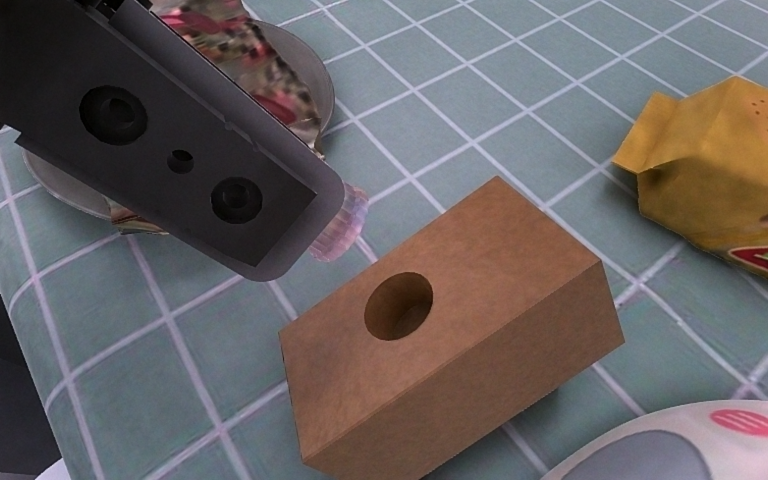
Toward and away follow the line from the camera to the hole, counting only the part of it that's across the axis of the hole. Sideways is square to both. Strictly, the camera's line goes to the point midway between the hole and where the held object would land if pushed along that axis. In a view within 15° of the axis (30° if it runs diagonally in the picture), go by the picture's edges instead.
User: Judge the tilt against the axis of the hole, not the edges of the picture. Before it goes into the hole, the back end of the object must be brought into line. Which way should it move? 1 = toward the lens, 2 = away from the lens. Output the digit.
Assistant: 1

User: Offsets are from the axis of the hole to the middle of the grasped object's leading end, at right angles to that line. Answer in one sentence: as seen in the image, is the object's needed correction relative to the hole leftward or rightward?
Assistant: Its needed correction is leftward.

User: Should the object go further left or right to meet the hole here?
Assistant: left

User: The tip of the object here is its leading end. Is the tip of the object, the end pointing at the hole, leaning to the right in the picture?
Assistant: Yes

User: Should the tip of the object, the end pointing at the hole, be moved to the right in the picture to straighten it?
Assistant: No

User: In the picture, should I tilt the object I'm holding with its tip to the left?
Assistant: Yes
